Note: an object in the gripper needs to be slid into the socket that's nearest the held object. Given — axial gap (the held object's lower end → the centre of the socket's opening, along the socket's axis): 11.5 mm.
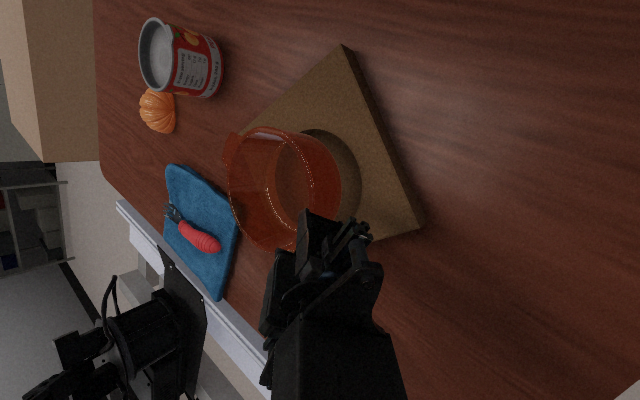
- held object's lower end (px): [300, 186]
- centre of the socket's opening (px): [313, 183]
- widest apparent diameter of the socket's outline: 107 px
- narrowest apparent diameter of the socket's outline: 86 px
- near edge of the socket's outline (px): [360, 173]
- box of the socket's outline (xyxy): [274, 129, 361, 235]
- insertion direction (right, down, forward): [0.57, -0.18, 0.80]
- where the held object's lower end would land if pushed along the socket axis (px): [308, 184]

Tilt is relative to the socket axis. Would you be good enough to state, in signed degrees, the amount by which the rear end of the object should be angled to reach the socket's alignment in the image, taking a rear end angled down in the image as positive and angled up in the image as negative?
+2°

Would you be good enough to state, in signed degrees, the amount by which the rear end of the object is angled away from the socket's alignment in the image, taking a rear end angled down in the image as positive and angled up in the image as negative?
-2°

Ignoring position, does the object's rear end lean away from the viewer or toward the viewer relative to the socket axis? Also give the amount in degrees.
away, 2°

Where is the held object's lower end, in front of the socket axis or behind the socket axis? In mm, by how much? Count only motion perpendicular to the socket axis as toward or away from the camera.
behind, 5 mm
